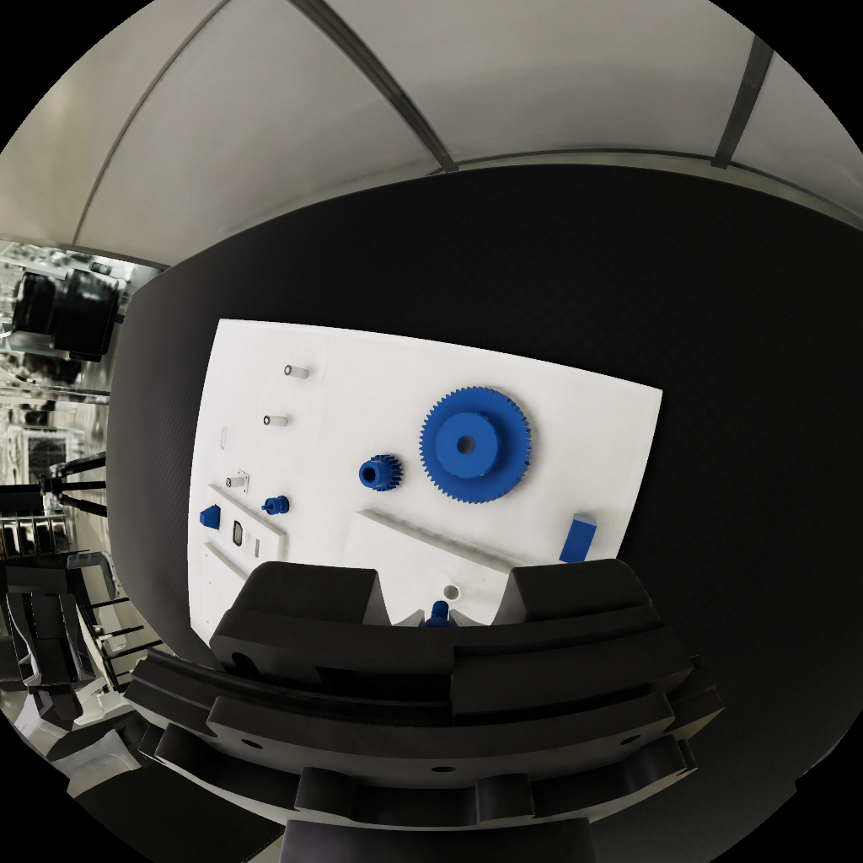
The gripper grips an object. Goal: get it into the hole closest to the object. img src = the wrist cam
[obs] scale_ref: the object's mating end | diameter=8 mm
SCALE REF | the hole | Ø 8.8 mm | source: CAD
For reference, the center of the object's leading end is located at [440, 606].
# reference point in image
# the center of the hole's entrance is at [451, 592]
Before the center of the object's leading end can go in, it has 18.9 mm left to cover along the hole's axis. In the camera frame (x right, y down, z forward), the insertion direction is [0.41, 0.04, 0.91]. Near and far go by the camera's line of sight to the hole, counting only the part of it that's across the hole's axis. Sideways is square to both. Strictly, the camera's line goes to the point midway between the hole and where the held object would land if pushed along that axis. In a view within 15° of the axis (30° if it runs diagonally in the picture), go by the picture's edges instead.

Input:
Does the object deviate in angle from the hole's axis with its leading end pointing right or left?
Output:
Left
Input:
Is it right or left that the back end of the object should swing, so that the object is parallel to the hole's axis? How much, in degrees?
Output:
17.0 deg left
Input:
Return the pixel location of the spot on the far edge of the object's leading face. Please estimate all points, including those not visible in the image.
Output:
[436, 611]
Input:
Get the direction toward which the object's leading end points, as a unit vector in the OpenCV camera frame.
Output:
[0.10, -0.03, 0.99]
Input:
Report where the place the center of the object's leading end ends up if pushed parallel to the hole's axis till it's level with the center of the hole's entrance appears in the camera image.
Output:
[454, 593]
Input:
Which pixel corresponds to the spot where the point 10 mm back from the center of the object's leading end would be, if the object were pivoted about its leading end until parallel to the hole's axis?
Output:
[432, 614]
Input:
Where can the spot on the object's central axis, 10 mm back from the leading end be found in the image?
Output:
[439, 616]
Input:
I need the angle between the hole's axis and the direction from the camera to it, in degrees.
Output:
31.3
